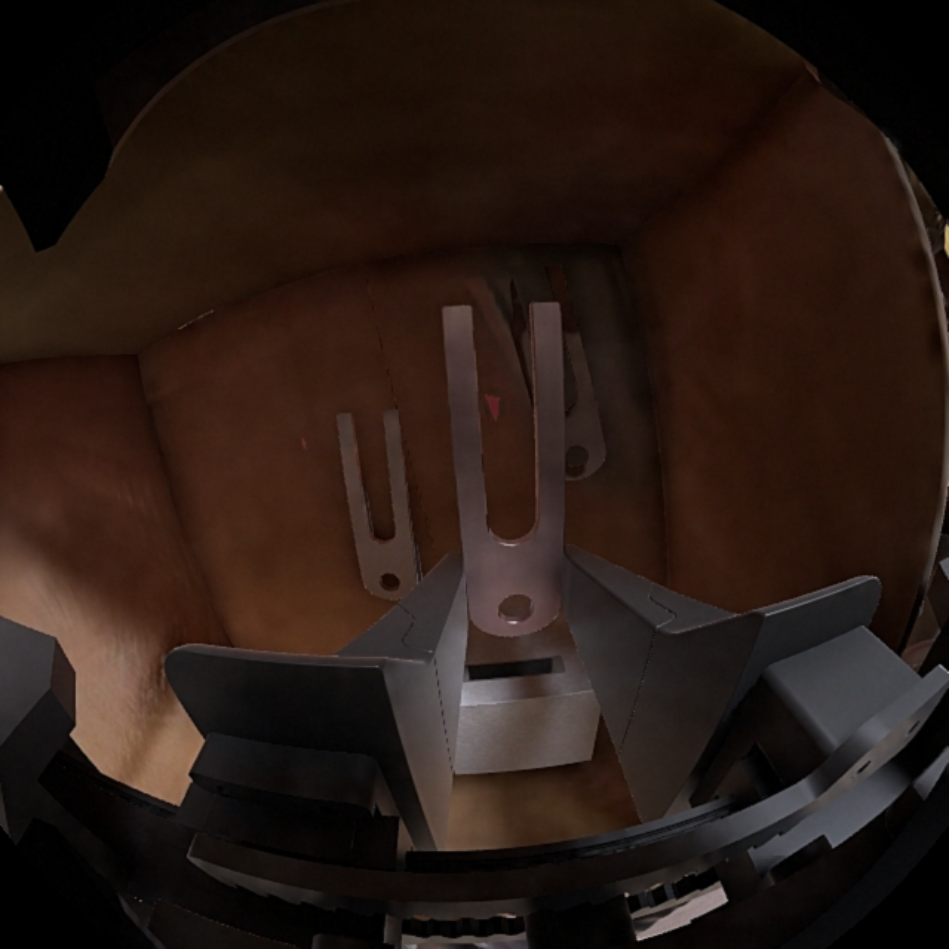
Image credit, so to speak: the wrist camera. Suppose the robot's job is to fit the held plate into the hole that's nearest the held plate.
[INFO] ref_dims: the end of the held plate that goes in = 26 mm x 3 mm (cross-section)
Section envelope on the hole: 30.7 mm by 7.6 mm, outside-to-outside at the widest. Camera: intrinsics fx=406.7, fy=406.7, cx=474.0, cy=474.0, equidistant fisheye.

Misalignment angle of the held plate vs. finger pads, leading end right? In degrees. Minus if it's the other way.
1

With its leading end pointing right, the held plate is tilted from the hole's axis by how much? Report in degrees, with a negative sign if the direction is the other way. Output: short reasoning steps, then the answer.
Leading end at x=515, y=633
50 mm back along its center line: x=510, y=464
If it were straight, that would be at x=507, y=463
The difference has a component of 2.4 px right
At about 4.26 px/mm, that's 2.4 / 4.26 = 0.6 mm
Its back end leans asin(0.6 / 50) = 1° that way, so its leading end points left
Answer: -1

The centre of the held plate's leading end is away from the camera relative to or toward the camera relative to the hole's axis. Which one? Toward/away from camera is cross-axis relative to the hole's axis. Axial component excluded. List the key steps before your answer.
Leading end at x=515, y=633, hole at x=511, y=669
Gap along the axis ≈ 27.5 mm
Pushed straight in, it lands at x=517, y=696
Its miss has a component of 27.5 px toward the camera
Scale that way ≈ 2.05 px/mm
Offset = 27.5 / 2.05 = 13.4 mm
Answer: Toward

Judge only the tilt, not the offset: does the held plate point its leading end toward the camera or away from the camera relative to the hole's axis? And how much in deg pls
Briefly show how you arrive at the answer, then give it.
Leading end at x=515, y=633
50 mm back along its center line: x=510, y=464
If it were straight, that would be at x=507, y=463
The difference has a component of 0.5 px toward the camera
At about 1.12 px/mm, that's 0.5 / 1.12 = 0.4 mm
Its back end leans asin(0.4 / 50) = 0° that way
Answer: 0°

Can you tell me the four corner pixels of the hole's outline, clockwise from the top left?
x=467, y=665, x=552, y=657, x=556, y=671, x=467, y=680

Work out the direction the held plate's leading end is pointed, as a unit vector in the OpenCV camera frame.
[0.07, 0.95, 0.29]
